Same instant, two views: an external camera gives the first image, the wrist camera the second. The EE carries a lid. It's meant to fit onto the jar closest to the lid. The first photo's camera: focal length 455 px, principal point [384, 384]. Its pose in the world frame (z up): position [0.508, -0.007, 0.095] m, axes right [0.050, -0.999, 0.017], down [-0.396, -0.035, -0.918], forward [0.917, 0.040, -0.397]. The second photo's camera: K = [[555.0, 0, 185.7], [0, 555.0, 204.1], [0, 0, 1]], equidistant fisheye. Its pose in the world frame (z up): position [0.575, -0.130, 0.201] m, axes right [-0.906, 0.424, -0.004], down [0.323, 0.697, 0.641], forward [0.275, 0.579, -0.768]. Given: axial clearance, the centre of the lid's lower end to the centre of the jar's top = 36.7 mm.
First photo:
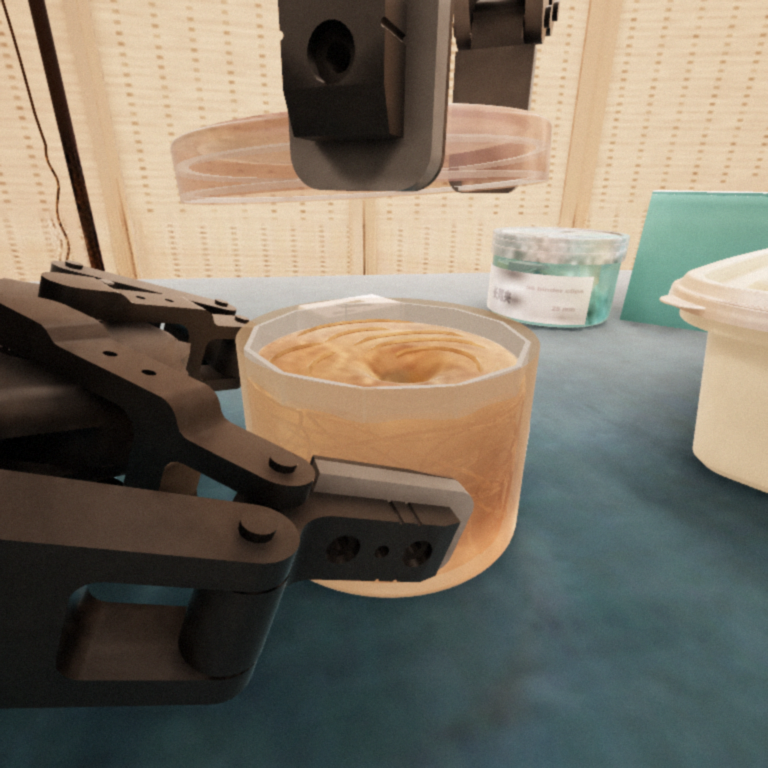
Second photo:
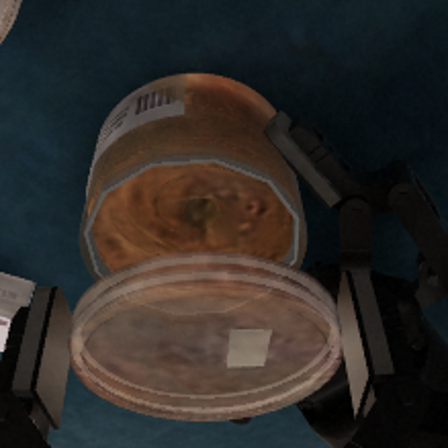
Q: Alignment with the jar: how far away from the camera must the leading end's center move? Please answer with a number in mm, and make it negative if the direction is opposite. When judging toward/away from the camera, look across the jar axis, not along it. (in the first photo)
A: +1.2
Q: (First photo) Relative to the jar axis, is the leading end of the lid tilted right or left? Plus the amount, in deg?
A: 4 deg right
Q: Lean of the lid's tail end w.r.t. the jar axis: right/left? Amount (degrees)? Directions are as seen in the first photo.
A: 4 deg left
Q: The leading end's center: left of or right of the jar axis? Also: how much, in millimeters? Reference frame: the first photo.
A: 6.2 mm left
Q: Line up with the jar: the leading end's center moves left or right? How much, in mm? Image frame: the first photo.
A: 6.2 mm right
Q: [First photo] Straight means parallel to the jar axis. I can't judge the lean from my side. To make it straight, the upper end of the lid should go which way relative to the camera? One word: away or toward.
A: toward
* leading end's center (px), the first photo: [365, 194]
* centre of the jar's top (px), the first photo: [387, 333]
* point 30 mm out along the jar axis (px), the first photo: [389, 222]
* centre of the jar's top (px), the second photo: [193, 247]
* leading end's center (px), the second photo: [205, 337]
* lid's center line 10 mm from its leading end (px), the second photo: [206, 364]
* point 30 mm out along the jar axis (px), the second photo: [193, 311]
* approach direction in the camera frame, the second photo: [0.00, -0.64, 0.77]
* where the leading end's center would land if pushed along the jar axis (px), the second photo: [203, 257]
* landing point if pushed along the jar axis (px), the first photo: [365, 334]
